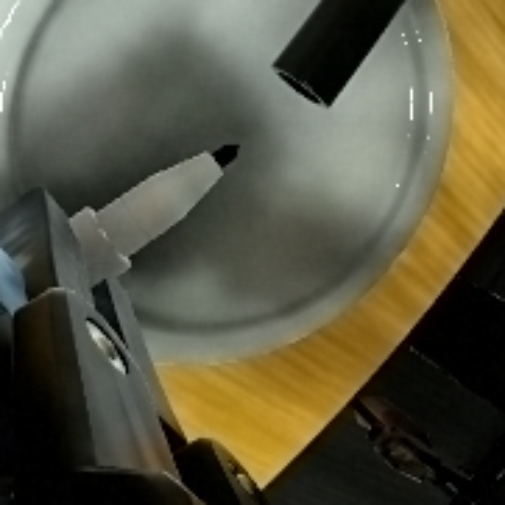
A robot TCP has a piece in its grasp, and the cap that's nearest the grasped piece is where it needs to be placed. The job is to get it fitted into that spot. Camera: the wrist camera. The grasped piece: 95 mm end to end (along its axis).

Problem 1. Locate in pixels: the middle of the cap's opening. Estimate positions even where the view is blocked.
(299, 88)
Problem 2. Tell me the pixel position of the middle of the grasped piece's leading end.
(239, 144)
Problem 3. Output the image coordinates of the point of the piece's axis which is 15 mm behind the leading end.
(147, 210)
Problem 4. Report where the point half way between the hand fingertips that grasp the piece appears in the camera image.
(25, 274)
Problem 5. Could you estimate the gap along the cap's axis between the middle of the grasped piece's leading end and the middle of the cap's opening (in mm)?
11
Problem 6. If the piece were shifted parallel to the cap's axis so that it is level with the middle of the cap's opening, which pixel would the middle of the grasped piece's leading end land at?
(289, 80)
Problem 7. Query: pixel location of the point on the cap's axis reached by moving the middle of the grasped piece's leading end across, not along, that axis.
(249, 152)
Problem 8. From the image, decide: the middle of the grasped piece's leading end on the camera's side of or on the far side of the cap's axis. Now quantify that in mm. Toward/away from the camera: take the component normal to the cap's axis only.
Hard to tell from this view: somewhere between 3 mm to the camera's side and 8 mm to the far side. A closer look or another angle would help.
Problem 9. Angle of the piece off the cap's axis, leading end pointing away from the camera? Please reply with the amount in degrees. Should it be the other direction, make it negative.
5.2
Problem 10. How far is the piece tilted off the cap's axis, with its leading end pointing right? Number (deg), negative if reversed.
15.1
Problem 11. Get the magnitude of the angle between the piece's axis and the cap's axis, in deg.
16.0
